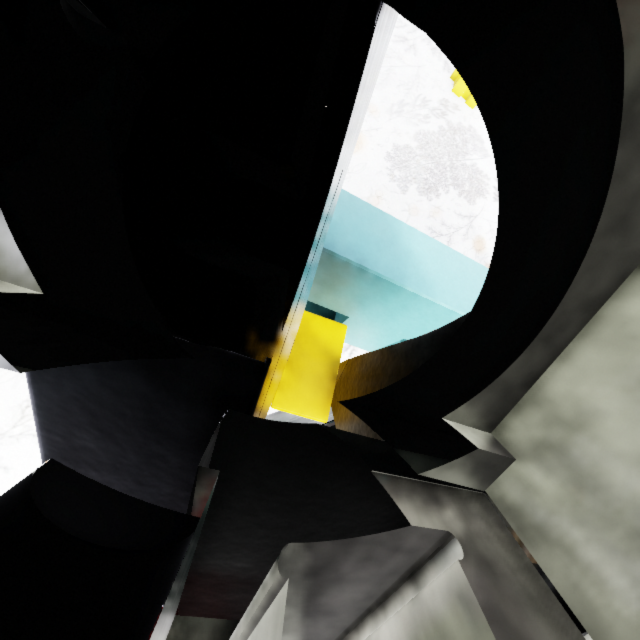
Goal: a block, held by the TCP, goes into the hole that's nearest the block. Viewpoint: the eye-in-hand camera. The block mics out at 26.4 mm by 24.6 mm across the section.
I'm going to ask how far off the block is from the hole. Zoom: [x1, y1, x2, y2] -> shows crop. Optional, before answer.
[210, 250, 420, 460]
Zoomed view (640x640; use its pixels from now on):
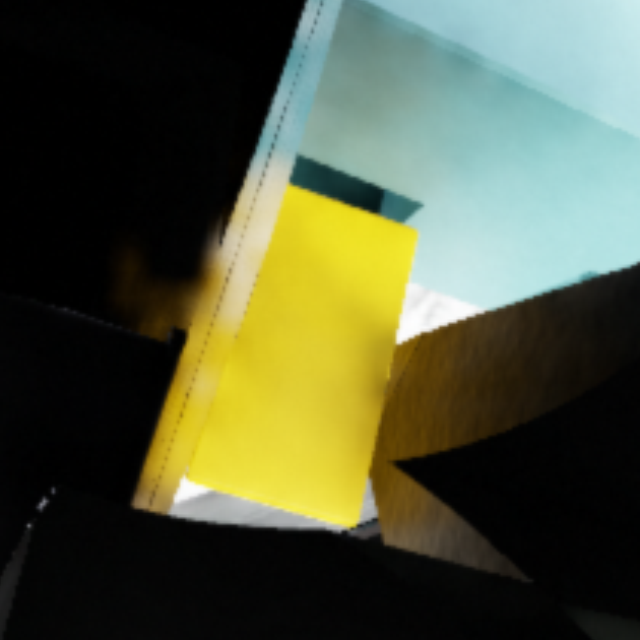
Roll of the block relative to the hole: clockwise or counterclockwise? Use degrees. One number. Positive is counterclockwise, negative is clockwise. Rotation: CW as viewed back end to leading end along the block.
4.5
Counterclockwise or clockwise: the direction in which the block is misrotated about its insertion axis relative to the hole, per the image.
counterclockwise
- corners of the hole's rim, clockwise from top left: (282, 147), (425, 204), (370, 250), (251, 205)
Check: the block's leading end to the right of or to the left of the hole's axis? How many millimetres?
2 mm right
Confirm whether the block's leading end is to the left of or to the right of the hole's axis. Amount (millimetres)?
2 mm right
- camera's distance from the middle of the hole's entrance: 11.3 cm
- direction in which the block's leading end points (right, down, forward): [0.25, -0.87, 0.43]
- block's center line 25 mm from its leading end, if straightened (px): (305, 349)
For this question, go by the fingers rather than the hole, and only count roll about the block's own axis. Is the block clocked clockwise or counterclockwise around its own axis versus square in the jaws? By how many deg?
1.2° counterclockwise
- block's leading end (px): (336, 228)
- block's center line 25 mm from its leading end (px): (302, 349)
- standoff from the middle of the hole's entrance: 3 mm
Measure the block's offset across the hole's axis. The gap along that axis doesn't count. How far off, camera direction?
4 mm too far from the camera.
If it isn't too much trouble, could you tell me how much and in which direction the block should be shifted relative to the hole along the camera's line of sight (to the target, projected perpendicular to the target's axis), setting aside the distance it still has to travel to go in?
4 mm toward the camera
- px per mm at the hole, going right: 5.1
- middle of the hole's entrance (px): (331, 205)
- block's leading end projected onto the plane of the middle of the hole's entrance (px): (339, 217)
